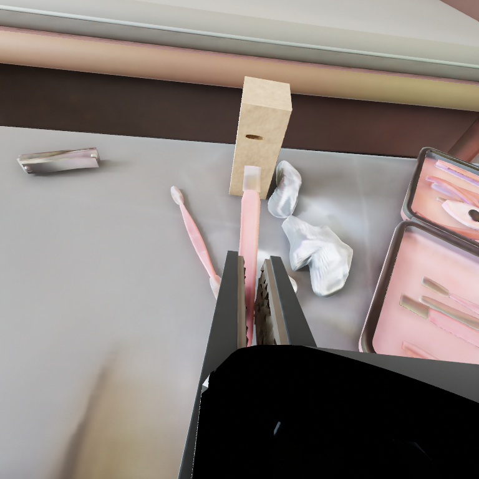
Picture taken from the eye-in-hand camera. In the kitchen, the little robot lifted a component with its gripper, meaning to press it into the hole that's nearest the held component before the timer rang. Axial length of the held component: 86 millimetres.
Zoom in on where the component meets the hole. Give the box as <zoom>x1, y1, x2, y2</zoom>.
<zoom>190, 120, 300, 230</zoom>
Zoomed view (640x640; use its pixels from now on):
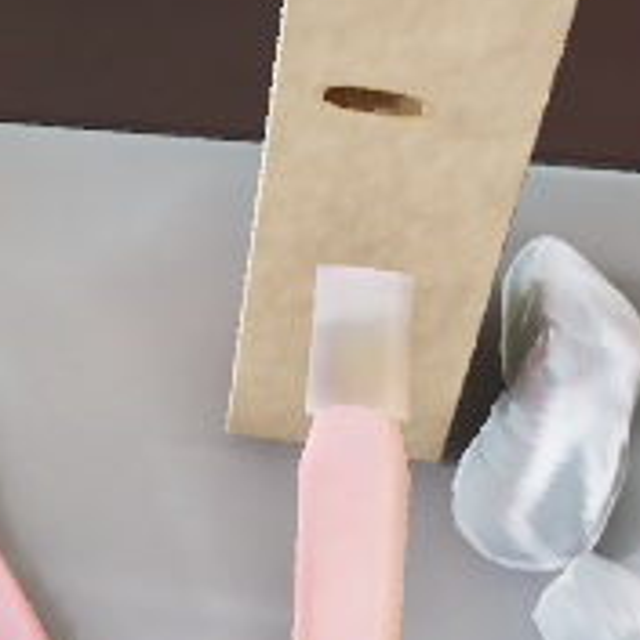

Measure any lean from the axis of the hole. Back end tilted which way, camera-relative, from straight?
Away from the camera.

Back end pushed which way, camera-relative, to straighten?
Toward the camera.

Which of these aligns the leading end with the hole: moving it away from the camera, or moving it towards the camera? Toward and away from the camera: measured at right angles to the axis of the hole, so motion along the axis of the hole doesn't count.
towards
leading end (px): [364, 273]
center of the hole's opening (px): [374, 101]
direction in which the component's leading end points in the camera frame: [0.06, -0.93, 0.37]
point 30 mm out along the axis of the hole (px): [362, 307]
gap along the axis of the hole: 21.6 mm
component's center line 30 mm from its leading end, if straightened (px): [350, 524]
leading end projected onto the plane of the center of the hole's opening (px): [373, 130]
